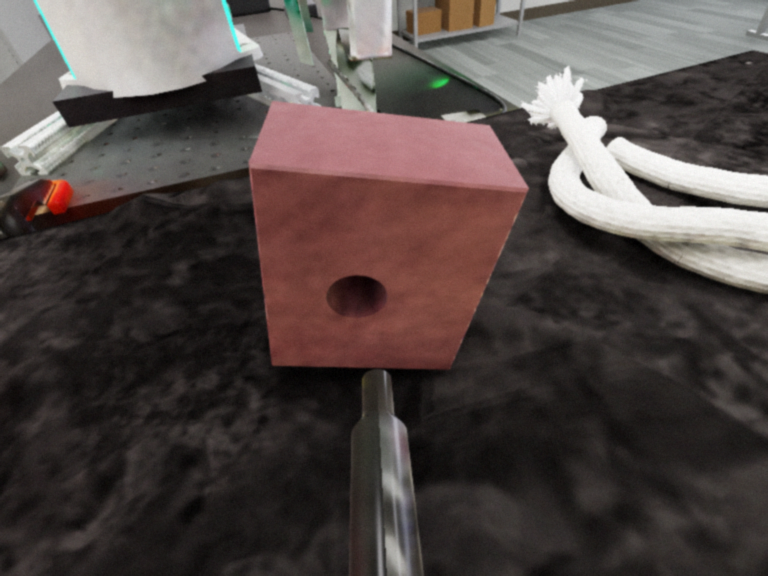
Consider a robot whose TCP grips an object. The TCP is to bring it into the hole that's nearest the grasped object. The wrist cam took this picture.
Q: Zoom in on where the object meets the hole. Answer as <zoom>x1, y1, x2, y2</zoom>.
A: <zoom>180, 190, 530, 540</zoom>
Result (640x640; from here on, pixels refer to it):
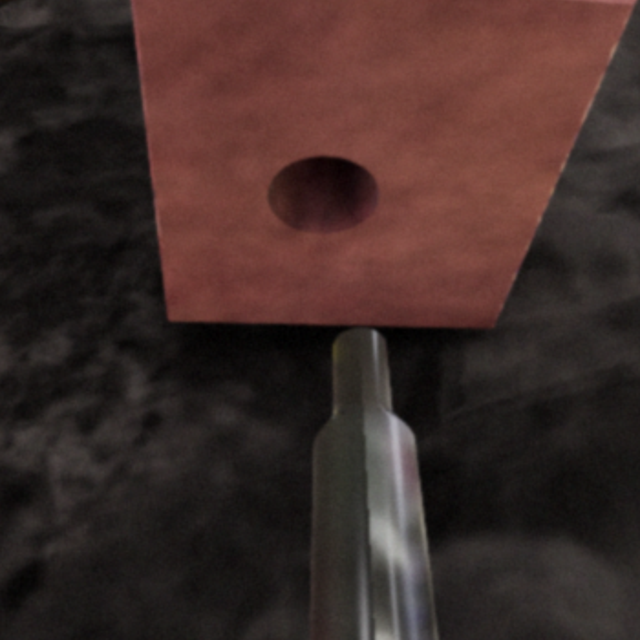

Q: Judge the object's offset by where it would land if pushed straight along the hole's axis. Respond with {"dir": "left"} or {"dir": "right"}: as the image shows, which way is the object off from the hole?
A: {"dir": "right"}

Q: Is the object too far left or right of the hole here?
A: right

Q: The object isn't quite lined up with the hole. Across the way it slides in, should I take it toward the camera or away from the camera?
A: away

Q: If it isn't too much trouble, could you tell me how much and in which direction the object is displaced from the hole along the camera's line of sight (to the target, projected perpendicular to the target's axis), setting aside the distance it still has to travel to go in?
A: 2 mm toward the camera

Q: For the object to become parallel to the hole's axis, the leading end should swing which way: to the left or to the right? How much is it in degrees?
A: 1° left

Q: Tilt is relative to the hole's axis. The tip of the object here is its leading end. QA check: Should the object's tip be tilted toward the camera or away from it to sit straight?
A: The tip should be tilted 11° toward the camera.

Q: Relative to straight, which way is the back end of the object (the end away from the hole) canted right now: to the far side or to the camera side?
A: Camera side

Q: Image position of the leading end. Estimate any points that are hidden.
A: [359, 346]

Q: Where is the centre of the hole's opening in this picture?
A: [323, 197]

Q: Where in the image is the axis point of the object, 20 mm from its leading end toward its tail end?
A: [367, 512]

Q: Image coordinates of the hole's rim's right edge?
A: [379, 194]

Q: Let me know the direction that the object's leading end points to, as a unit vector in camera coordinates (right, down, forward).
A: [-0.05, -0.56, 0.83]

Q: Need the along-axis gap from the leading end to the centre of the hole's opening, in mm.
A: 25

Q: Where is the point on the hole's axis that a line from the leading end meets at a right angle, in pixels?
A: [326, 356]

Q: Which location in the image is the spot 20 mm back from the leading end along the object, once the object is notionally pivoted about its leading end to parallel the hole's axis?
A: [370, 531]

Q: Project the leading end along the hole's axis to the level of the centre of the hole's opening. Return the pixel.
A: [350, 187]
